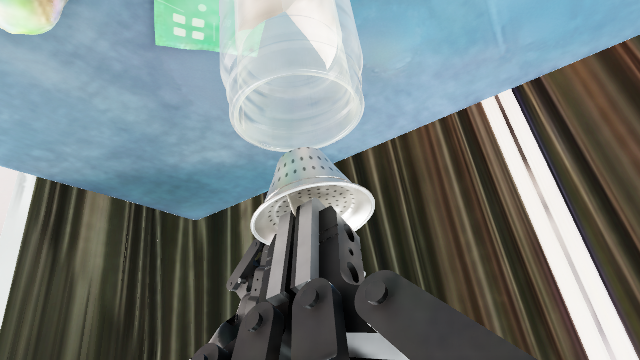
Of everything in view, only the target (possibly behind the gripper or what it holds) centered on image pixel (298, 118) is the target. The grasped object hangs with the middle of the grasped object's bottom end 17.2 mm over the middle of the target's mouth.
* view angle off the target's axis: 53 degrees
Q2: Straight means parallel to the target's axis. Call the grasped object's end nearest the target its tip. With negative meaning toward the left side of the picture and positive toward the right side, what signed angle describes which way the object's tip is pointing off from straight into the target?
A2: -5°
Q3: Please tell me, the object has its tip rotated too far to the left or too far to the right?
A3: Too far to the left.
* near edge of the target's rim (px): (293, 76)
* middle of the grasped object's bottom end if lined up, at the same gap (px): (302, 153)
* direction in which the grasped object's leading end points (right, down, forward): [-0.20, -0.80, 0.56]
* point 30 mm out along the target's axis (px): (306, 182)
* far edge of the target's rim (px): (301, 149)
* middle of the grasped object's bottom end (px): (301, 162)
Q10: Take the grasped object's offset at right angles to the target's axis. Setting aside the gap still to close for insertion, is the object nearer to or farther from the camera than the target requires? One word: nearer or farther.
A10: farther
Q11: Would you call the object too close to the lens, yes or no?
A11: No
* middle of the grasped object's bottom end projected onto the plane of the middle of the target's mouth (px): (297, 128)
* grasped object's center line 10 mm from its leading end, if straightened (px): (304, 184)
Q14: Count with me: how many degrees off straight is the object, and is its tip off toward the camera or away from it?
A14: 8 degrees, away from the camera.
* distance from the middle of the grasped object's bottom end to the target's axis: 7.4 mm
